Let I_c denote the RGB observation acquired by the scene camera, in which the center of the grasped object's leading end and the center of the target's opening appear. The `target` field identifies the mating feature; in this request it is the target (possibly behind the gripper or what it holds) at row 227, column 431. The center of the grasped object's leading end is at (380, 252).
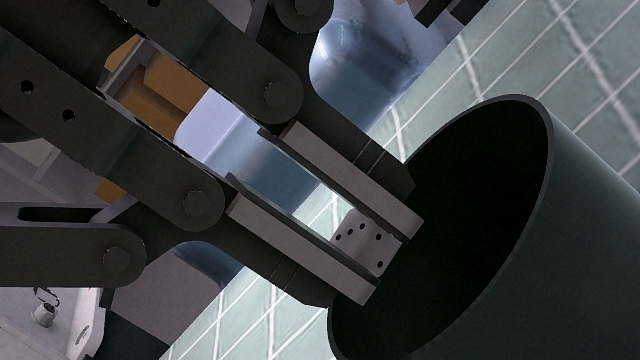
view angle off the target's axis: 64 deg
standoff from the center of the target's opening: 4.7 mm
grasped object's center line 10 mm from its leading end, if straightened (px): (348, 230)
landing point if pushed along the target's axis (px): (394, 263)
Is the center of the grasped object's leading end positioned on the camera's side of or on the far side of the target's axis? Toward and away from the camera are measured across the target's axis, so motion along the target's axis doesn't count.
far side
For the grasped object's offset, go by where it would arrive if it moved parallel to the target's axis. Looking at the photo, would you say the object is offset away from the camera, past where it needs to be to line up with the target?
Yes
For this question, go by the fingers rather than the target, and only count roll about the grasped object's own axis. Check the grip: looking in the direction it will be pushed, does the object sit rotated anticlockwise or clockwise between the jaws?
It sits rotated anticlockwise between the jaws.
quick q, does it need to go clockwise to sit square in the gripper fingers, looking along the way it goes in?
yes
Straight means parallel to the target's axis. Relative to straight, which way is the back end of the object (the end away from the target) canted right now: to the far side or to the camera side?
Camera side
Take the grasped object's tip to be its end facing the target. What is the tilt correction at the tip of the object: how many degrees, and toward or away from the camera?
18° toward the camera
